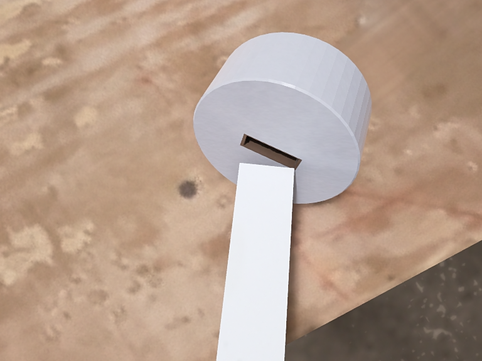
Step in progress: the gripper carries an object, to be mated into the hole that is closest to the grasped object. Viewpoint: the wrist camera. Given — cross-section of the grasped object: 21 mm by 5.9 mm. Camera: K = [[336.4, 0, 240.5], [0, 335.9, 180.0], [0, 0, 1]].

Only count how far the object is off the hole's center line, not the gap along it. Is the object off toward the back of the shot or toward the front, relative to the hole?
Toward the back
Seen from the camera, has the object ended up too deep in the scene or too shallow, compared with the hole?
Too deep
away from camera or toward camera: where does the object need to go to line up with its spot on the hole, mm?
toward camera, 5 mm
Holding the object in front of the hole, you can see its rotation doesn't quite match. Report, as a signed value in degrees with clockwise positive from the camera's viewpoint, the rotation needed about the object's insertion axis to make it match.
+9 degrees
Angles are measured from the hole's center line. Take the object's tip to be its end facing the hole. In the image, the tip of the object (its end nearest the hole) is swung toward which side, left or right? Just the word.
left
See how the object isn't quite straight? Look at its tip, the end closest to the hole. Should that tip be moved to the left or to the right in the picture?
Right
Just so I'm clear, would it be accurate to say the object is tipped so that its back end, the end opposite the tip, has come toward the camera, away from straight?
No
